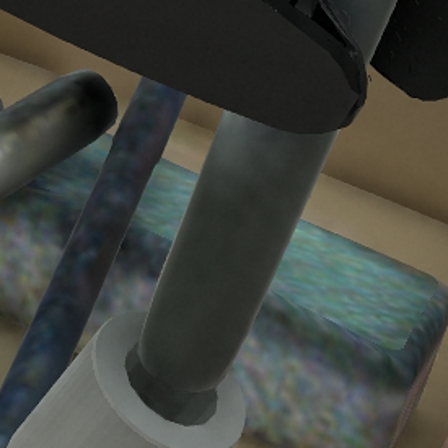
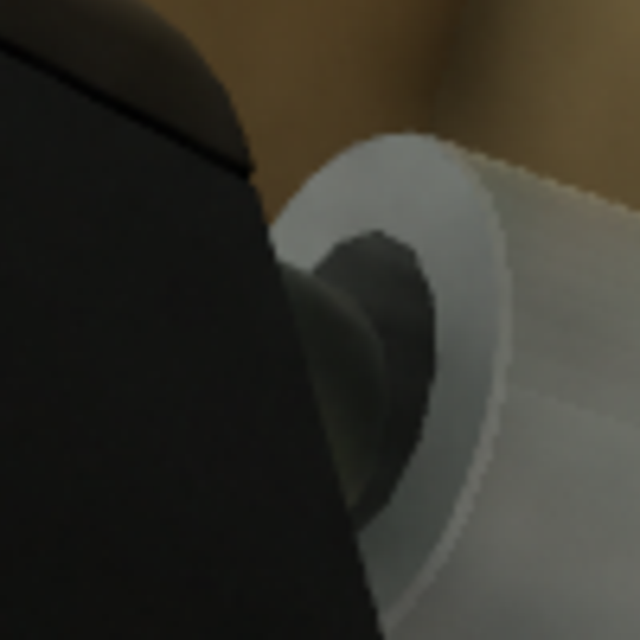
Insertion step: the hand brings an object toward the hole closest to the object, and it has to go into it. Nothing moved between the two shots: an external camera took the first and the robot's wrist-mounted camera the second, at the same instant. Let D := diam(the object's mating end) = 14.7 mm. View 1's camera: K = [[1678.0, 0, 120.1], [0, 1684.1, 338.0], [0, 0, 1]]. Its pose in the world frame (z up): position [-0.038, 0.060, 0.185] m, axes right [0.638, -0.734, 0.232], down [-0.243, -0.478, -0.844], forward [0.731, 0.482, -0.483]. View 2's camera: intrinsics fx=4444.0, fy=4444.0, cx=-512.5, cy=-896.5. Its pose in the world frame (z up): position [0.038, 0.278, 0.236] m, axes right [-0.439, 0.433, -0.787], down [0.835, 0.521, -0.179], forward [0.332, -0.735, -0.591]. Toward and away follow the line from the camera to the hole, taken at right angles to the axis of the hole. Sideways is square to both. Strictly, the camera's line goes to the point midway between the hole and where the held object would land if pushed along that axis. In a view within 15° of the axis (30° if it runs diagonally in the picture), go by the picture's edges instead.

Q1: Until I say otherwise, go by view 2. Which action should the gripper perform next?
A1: Tilt the object's rear end 15 degrees away from the camera, pivoting on its leading end. Shift the object 2.0 mm up in the image. Then guide it straight in.
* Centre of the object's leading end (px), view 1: (179, 365)
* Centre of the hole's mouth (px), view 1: (171, 381)
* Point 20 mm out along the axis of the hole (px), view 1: (246, 297)
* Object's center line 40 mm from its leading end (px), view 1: (267, 151)
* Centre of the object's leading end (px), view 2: (304, 421)
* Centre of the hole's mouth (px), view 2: (341, 390)
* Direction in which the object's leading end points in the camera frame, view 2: [0.78, 0.38, 0.49]
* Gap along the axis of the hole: 1.6 mm
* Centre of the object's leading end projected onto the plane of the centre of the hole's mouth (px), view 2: (332, 431)
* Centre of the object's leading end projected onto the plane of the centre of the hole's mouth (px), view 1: (173, 372)
